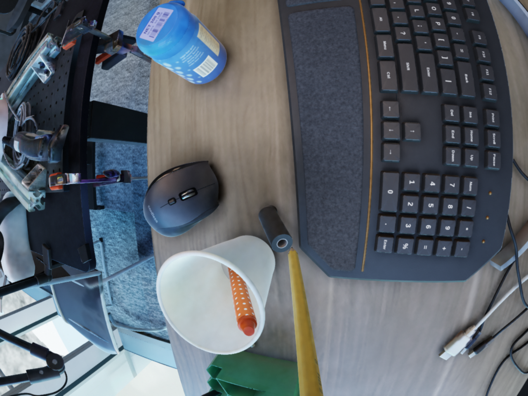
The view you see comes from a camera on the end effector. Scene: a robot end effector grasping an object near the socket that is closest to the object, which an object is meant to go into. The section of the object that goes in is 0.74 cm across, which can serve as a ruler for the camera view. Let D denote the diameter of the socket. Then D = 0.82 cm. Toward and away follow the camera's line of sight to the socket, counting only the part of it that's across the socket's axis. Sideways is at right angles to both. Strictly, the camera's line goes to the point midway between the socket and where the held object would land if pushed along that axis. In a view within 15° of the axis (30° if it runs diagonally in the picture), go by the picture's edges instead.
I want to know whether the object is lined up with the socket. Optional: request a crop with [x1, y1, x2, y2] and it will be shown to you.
[240, 210, 340, 310]
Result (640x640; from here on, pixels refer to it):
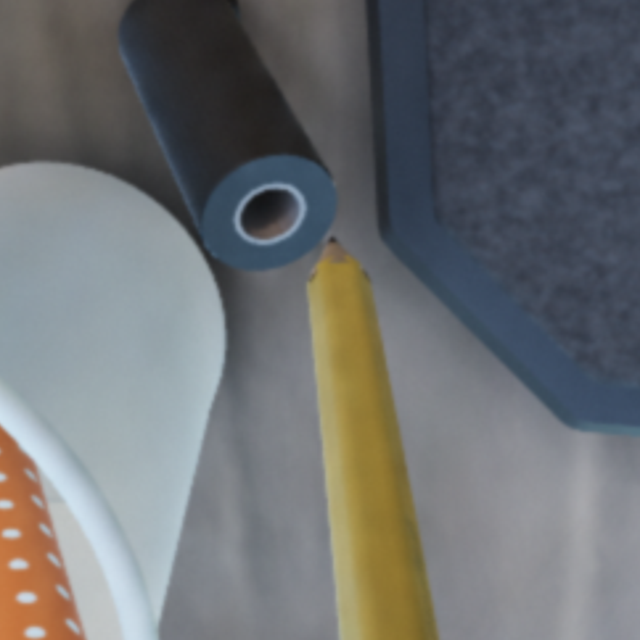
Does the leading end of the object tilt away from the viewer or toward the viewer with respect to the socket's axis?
Away
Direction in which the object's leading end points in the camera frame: [0.05, -0.16, 0.99]
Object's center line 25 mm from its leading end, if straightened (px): (400, 360)
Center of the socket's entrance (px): (270, 214)
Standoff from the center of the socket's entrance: 7.9 mm
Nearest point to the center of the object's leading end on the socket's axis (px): (288, 249)
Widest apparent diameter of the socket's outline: 63 px
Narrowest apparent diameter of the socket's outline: 48 px
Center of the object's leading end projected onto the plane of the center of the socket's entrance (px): (312, 204)
